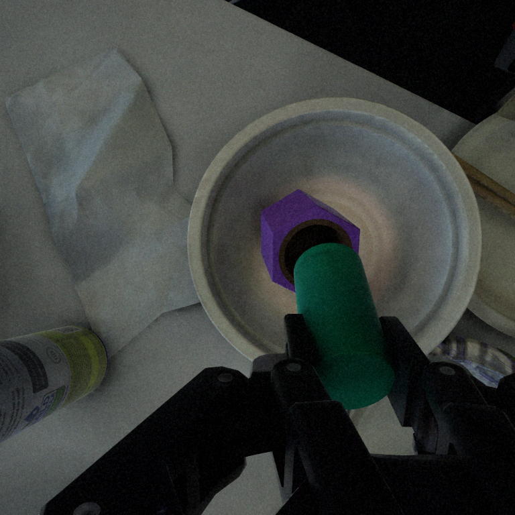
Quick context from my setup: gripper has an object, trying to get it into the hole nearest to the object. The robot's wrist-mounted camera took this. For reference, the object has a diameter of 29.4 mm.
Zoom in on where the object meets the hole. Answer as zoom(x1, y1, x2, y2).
zoom(230, 190, 500, 460)
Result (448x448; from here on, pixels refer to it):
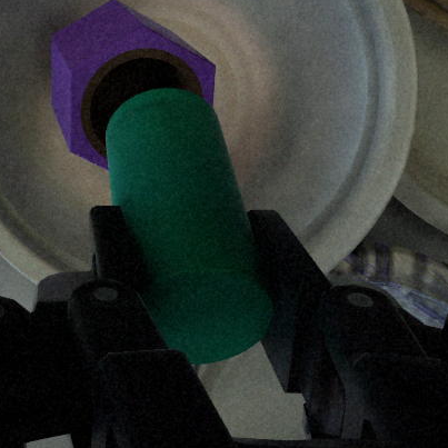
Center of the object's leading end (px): (162, 133)
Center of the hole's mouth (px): (142, 109)
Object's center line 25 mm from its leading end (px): (175, 200)
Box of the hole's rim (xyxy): [90, 57, 194, 158]
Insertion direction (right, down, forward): [-0.11, -0.31, 0.94]
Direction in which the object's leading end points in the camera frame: [0.00, -0.60, 0.80]
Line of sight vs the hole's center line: 22.7 deg
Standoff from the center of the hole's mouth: 20.1 mm
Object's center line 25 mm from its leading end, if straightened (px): (190, 171)
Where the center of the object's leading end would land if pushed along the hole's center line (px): (143, 109)
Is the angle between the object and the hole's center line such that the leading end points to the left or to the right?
Right
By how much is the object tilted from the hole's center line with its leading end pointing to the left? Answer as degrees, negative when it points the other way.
-6.0
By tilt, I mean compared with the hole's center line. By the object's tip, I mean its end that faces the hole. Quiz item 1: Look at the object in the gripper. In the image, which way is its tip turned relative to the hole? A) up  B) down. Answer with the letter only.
A
